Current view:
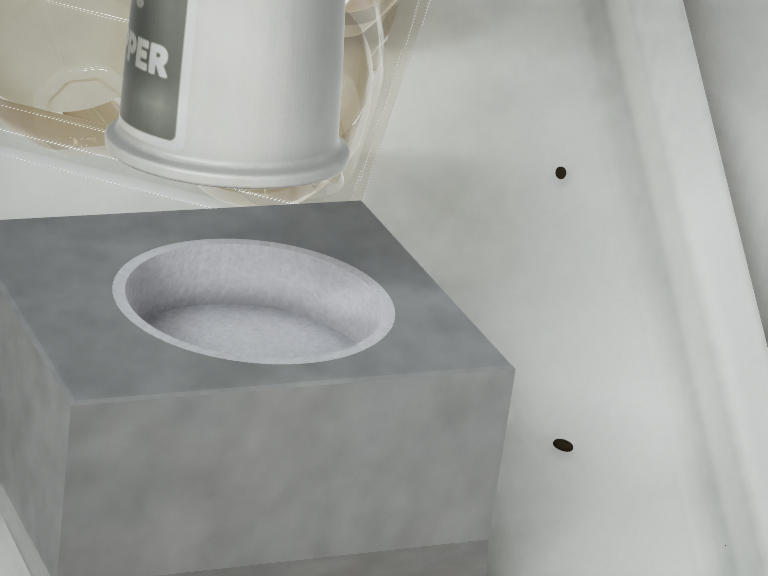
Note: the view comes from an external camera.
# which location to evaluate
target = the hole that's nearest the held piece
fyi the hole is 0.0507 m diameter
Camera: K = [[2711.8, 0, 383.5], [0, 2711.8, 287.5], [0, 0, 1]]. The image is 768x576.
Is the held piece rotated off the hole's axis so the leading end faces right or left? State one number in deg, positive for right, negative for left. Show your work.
Leading end at (226,154)
20 mm back along its center line: (234,51)
If it were straight, that would be at (237,54)
The difference has a component of 2.7 px left
At about 5.4 px/mm, that's 2.7 / 5.4 = 0.5 mm
Its tail end leans asin(0.5 / 20) = 1° that way, so its leading end points right
=> 1
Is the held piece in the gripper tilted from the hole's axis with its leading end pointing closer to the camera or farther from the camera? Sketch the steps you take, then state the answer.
If it were straight, the held piece would be seen about 67° from end-on
It's seen about 74° from end-on
Its tail end leans 74 - 67 = 7° farther from the camera, so its leading end points closer to the camera
=> closer
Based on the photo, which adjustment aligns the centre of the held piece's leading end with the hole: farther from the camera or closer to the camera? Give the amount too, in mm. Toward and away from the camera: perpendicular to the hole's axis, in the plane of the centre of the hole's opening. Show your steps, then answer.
Leading end at (226,154), hole at (254,298)
Gap along the axis ≈ 32.7 mm
Pushed straight in, it lands at (210,309)
Its miss has a component of 15.3 px closer to the camera
Scale that way ≈ 2.23 px/mm
Offset = 15.3 / 2.23 = 6.9 mm
=> farther, 6.9 mm
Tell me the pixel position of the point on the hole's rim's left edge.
(125,284)
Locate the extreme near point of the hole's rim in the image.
(249,356)
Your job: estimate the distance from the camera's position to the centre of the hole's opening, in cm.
53.2 cm
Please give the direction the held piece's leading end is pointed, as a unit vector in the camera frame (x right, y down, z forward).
[-0.09, 0.94, 0.33]
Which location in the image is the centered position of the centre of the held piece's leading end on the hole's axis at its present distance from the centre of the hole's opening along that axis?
(271,144)
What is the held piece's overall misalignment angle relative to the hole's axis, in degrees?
6°
